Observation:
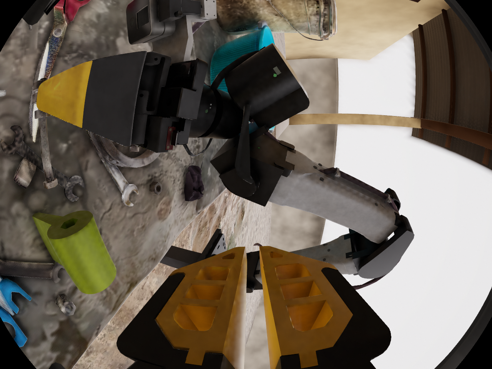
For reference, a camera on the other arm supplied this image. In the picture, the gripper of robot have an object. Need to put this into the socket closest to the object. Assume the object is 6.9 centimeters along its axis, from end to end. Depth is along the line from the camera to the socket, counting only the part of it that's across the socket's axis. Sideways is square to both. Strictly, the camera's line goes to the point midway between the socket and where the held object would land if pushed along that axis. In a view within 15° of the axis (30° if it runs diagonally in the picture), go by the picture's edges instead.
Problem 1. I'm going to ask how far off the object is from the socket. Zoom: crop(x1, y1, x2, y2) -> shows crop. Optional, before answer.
crop(0, 110, 140, 250)
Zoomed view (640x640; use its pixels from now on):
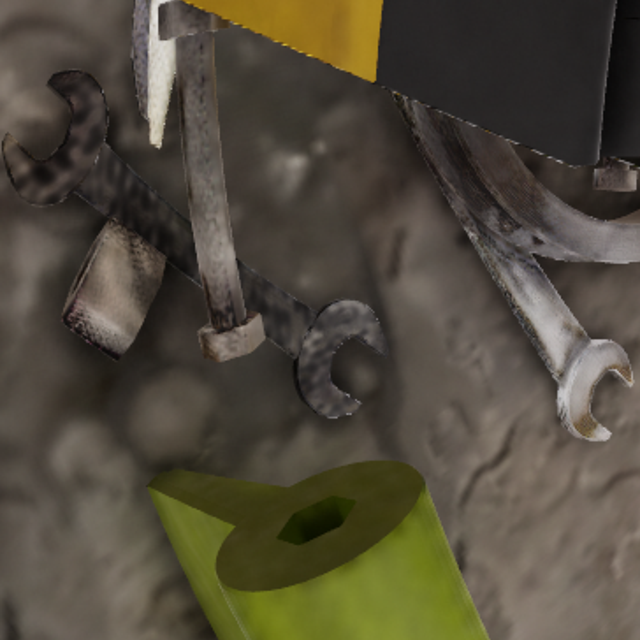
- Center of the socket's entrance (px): (316, 519)
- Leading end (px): (234, 347)
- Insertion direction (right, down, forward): [0.02, 0.93, 0.36]
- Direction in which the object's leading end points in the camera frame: [-0.10, 0.93, 0.36]
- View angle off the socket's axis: 69°
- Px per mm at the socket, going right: 5.7
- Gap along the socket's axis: 29.1 mm
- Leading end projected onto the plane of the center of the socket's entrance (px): (297, 525)

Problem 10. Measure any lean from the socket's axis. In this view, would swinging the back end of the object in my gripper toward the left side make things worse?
No

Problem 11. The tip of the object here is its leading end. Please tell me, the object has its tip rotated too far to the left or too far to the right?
Too far to the left.

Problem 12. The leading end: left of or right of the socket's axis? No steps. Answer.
Left

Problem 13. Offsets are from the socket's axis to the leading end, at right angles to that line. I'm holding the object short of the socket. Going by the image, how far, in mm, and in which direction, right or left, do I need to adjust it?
3.5 mm, right
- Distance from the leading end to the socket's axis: 3.8 mm
